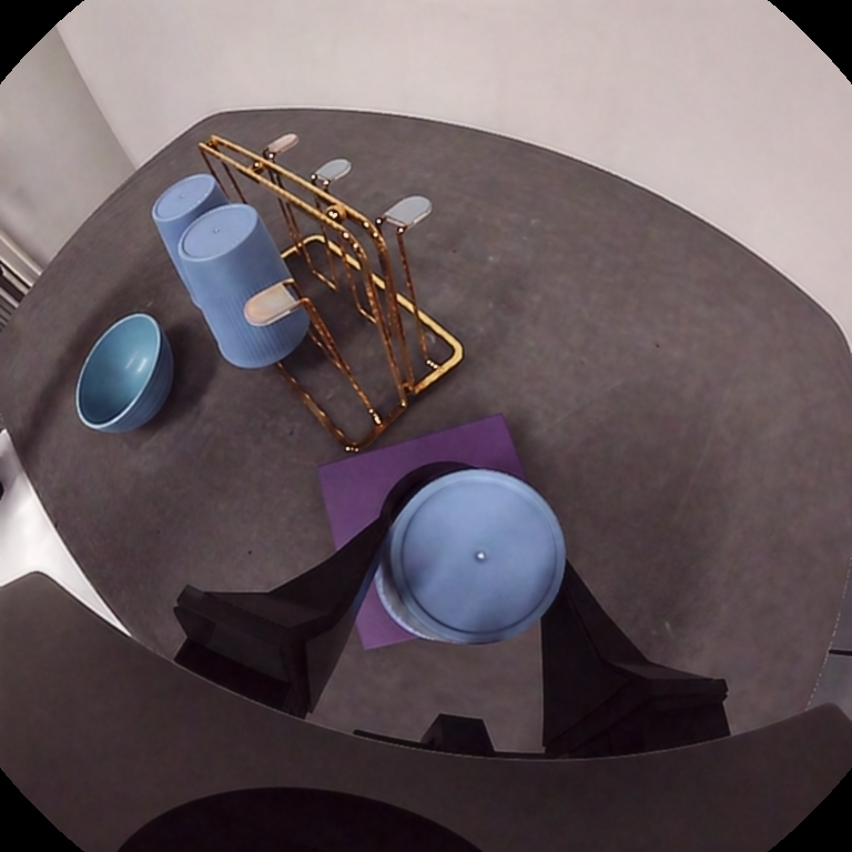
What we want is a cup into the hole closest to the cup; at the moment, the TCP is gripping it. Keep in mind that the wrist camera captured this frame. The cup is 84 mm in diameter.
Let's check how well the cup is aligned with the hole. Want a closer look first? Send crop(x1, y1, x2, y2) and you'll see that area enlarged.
crop(300, 390, 650, 740)
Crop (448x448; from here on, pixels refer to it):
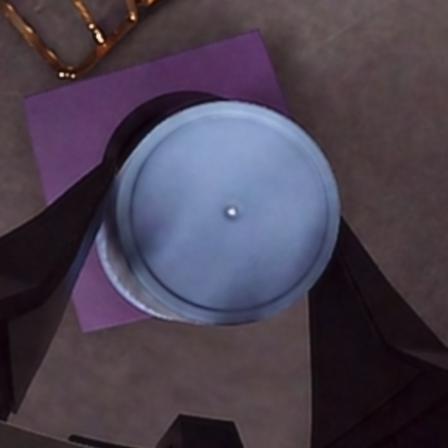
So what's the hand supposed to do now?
Swing the cup's upper end 5° left and 5° down in the image, pivoting on its bottom. Shift the cup 26 mm up in the image. Then guide it straight in.
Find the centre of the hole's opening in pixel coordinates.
(188, 176)
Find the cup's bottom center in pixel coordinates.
(188, 231)
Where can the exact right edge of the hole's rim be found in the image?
(276, 174)
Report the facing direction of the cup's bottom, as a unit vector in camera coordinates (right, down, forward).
[-0.04, 0.41, 0.91]
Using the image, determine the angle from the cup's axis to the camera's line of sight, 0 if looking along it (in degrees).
6°
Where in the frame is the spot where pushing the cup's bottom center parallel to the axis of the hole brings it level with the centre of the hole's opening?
(188, 230)
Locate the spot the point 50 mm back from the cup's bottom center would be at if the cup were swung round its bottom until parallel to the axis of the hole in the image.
(191, 236)
